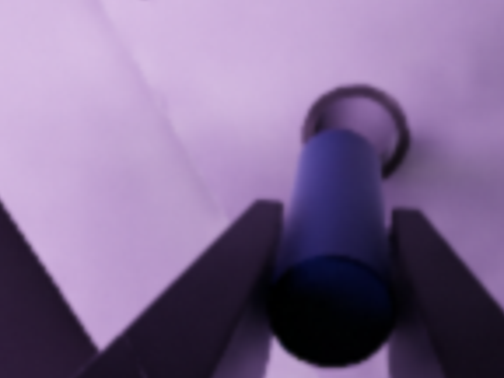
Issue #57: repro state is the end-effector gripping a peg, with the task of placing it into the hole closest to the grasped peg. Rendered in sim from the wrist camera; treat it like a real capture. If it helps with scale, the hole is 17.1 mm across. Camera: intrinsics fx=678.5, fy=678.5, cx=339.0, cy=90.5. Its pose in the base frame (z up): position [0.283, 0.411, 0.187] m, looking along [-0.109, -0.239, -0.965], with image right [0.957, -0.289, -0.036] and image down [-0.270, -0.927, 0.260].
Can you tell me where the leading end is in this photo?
(338,166)

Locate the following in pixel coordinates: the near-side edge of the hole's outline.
(358,96)

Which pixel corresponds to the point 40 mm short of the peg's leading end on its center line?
(334,275)

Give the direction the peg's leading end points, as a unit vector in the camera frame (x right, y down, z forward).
[0.01, -0.26, 0.96]

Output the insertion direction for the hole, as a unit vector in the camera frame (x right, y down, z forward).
[0.04, -0.26, 0.96]

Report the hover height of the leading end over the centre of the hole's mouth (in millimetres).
7.5 mm

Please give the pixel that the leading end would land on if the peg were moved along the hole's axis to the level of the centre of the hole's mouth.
(340,153)

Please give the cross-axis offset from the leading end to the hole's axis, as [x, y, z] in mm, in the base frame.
[4.0, 2.4, 0.0]

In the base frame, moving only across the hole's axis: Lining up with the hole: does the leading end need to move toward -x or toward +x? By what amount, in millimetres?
+x, 4.0 mm

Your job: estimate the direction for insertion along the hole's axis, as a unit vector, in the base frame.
[0.00, 0.00, -1.00]

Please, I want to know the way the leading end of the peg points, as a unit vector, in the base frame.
[-0.02, 0.01, -1.00]

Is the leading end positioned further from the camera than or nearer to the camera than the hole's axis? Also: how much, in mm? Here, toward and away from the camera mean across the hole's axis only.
further, 3.6 mm

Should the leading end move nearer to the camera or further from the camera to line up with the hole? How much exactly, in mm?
nearer, 3.6 mm
